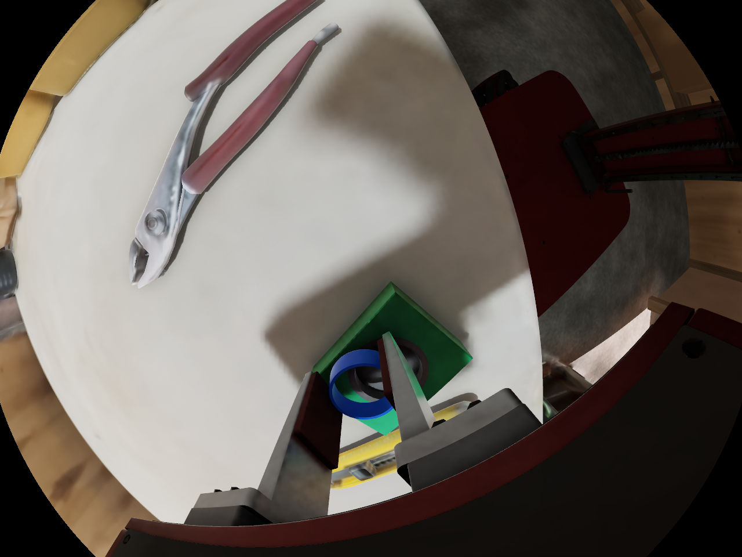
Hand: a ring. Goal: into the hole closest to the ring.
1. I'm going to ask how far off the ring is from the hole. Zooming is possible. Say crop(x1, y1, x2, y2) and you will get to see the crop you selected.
crop(250, 290, 430, 470)
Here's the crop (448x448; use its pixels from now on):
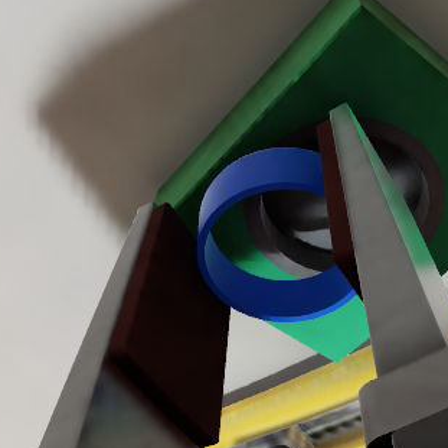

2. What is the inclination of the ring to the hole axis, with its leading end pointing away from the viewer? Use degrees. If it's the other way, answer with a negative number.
0

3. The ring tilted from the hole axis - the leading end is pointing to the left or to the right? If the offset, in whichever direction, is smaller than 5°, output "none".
none

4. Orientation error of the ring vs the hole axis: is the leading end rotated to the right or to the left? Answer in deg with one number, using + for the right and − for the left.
0

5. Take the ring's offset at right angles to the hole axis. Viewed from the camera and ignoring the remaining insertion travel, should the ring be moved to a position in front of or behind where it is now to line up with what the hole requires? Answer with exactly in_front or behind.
behind

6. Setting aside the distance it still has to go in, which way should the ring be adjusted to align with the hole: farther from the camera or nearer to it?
Farther
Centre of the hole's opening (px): (345, 207)
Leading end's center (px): (285, 220)
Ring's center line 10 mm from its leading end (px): (285, 250)
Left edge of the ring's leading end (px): (200, 225)
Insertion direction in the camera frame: [-0.02, -0.22, 0.98]
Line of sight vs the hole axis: 33°
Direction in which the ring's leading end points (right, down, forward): [-0.03, -0.21, 0.98]
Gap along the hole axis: 8.6 mm
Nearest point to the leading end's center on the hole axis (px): (348, 231)
